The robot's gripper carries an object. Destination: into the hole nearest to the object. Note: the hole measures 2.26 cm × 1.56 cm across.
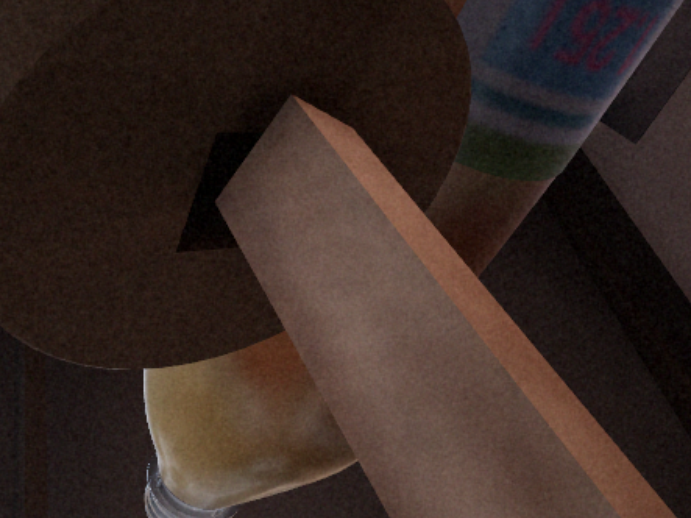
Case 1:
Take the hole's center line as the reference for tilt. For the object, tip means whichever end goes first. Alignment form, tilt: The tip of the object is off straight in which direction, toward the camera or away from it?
The tip is off straight by 11° away from the camera.

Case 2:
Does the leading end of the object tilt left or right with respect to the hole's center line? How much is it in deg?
0°

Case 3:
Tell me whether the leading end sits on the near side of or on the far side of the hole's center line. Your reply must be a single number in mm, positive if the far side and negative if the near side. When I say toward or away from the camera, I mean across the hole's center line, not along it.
-3.8

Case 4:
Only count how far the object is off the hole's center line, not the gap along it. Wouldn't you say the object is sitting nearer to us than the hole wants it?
Yes

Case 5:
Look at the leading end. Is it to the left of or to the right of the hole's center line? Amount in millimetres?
7.3 mm right

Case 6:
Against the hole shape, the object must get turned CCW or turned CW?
CCW

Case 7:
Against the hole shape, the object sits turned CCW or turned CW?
CW

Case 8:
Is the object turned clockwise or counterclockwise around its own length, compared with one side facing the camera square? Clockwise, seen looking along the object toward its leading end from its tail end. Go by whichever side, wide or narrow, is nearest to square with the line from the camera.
Counterclockwise

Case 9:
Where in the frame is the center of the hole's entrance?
(242, 193)

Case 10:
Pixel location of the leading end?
(284, 164)

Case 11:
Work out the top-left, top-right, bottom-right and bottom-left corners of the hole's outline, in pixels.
(217, 132), (312, 132), (264, 245), (175, 252)

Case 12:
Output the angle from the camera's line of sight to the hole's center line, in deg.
50

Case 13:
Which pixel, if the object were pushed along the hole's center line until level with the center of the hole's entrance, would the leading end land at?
(275, 151)
